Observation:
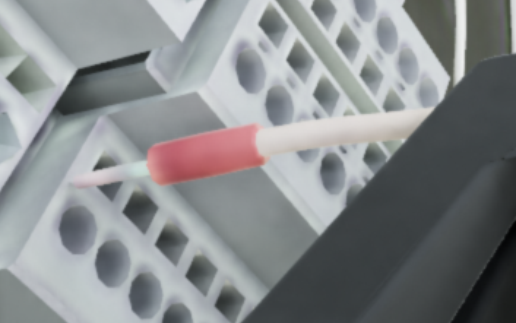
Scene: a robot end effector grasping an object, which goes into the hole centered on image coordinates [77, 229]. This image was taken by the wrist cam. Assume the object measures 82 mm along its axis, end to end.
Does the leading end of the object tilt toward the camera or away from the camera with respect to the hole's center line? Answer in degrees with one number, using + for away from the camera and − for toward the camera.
-11
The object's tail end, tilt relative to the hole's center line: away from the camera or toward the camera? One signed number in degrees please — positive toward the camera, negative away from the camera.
-11
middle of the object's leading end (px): (76, 182)
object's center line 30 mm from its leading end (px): (387, 120)
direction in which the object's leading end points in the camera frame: [-0.96, 0.19, 0.21]
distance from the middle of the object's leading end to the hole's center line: 4 mm
